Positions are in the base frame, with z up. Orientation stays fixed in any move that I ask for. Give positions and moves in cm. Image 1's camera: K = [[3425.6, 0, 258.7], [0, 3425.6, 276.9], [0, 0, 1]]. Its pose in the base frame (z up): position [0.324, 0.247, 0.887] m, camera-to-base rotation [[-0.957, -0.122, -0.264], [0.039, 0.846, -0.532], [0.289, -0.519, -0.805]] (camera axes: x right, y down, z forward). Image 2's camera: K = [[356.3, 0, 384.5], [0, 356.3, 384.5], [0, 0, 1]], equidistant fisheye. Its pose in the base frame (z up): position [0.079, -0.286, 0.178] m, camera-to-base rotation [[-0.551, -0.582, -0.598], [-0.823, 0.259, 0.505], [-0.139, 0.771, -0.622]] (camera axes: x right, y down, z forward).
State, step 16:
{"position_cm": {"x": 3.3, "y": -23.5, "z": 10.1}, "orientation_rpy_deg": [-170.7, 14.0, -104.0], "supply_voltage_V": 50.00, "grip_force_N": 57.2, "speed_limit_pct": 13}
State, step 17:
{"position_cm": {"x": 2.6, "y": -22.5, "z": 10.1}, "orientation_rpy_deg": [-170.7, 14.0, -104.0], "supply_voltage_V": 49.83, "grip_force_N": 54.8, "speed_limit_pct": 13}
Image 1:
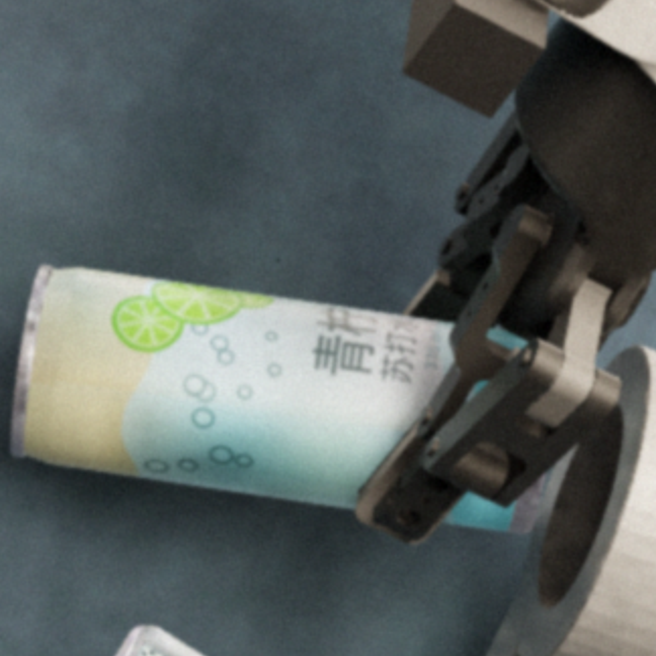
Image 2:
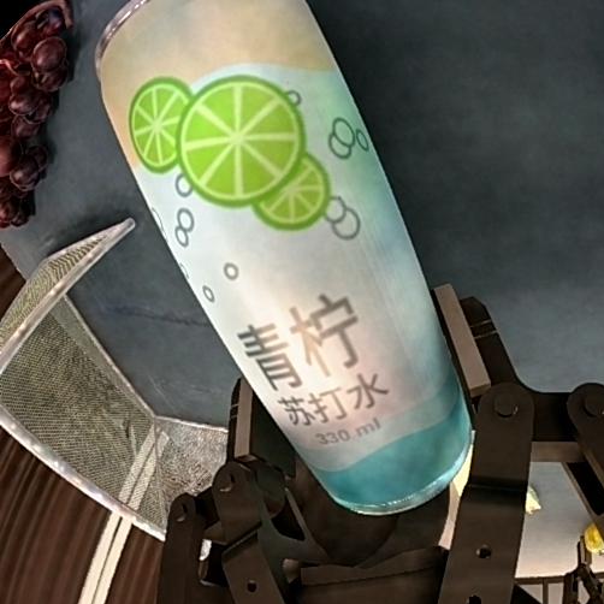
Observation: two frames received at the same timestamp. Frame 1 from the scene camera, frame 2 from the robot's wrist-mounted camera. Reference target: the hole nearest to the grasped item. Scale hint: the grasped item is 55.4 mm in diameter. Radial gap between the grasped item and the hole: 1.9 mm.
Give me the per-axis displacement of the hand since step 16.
{"x": -0.7, "y": 1.0, "z": 0.0}
